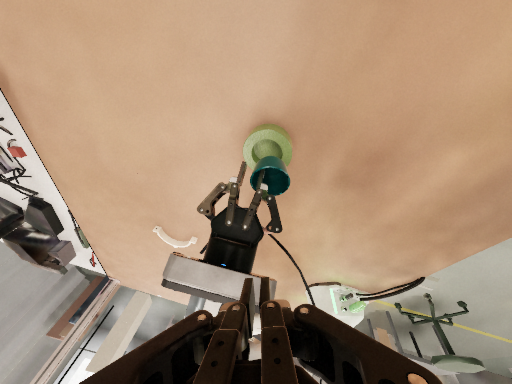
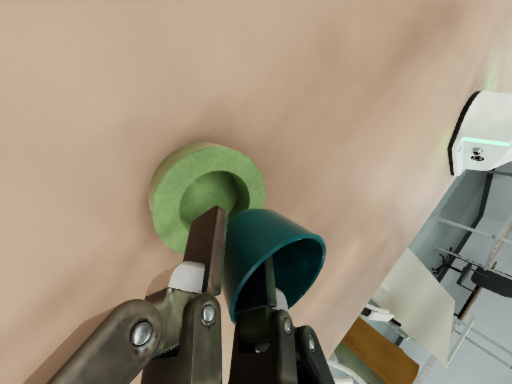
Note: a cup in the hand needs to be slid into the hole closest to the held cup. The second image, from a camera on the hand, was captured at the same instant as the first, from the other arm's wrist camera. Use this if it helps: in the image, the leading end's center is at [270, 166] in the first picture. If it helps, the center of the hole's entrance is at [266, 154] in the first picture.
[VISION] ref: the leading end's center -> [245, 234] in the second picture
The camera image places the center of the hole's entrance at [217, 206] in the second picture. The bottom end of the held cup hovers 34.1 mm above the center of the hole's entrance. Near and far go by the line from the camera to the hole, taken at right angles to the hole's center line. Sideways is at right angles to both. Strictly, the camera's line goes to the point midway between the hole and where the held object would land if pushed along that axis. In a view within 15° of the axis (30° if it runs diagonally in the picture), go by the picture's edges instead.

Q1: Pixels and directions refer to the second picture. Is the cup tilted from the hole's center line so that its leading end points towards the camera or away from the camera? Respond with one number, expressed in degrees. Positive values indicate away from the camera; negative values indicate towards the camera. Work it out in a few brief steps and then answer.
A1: If it were straight, the cup would be seen about 43° from end-on
It's seen about 49° from end-on
Its tail end leans 49 - 43 = 6° away from the camera, so its leading end points towards the camera
=> -6

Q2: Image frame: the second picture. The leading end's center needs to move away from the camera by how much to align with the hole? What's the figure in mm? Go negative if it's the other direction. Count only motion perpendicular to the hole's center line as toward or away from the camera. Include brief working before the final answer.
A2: The second picture: leading end at [245, 234], hole at [217, 206]
The first picture: leading end at [270, 166], hole at [266, 154]
Let g be the gap along the axis, d the offset away from the second picture's camera, and s the offset to the right in the second picture
s ≈ 0.1 mm
In the second picture it looks 28.4 mm out along the axis: 0.51 g + 0.86 d = 28.4
In the first picture it looks 12.5 mm across the axis (right is positive): 0.98 d + 0.19 s = 12.5
Solving: g = 34.2 mm, d = 12.7 mm
=> -12.7

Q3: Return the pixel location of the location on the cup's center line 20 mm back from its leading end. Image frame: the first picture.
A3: [270, 173]

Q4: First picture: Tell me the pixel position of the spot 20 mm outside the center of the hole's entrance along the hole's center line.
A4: [265, 159]

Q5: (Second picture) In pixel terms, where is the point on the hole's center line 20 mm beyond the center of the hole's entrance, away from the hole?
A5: [227, 216]

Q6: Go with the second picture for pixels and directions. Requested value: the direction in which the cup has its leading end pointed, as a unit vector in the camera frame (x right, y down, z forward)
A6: [-0.52, -0.43, 0.74]

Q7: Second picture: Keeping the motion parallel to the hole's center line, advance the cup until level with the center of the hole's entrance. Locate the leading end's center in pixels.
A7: [226, 215]

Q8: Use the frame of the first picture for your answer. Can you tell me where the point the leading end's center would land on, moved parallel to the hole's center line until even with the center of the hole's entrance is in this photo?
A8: [272, 157]
